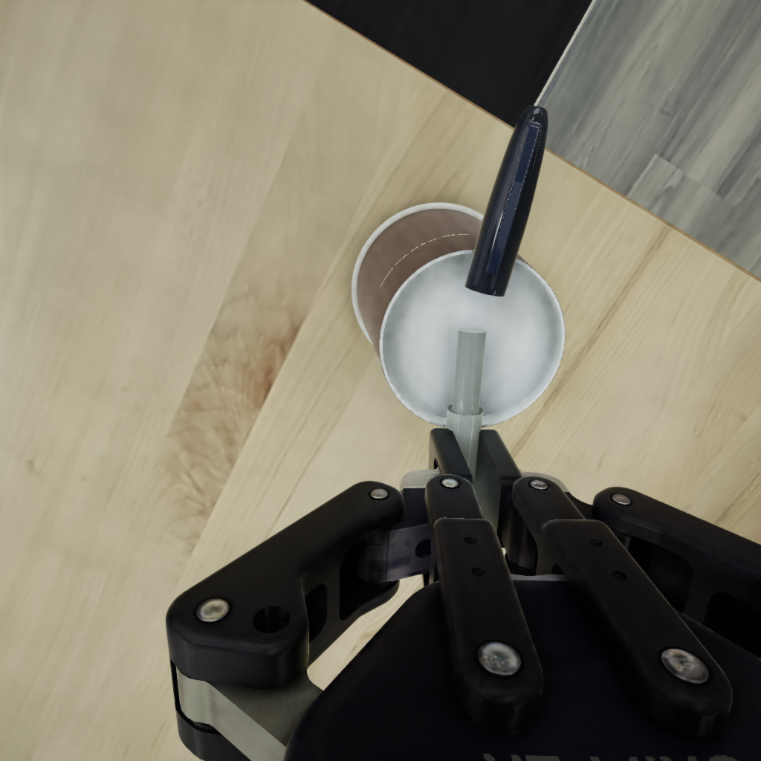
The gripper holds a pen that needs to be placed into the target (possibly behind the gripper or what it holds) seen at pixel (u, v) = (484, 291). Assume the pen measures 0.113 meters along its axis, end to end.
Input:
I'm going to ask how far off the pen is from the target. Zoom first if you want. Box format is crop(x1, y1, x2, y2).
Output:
crop(380, 260, 580, 460)
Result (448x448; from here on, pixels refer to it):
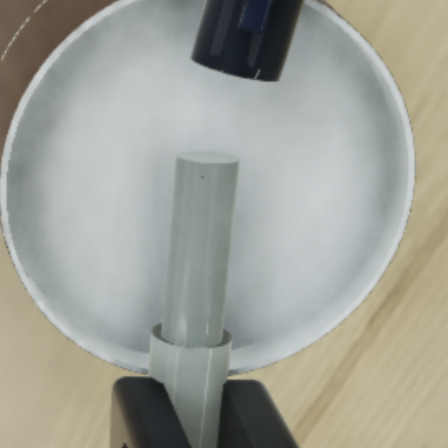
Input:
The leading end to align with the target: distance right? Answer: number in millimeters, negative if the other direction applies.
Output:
0.1
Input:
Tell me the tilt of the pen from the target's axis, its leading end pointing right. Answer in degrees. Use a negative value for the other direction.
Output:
-11
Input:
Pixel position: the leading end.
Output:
(207, 157)
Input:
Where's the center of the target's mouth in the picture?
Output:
(233, 70)
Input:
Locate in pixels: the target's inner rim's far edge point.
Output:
(235, 66)
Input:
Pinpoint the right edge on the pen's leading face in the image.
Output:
(240, 159)
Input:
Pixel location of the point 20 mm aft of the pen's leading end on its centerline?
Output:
(195, 291)
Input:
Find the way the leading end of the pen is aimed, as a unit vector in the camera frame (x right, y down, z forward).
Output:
[0.04, -0.96, -0.29]
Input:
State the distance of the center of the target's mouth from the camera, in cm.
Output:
15.7 cm
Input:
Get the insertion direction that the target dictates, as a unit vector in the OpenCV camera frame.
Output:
[0.22, -0.92, -0.32]
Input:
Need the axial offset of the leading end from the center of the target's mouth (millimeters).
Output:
12.8
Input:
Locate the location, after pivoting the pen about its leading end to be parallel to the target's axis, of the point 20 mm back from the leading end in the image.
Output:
(169, 286)
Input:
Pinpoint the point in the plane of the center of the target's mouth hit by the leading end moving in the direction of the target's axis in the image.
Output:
(233, 68)
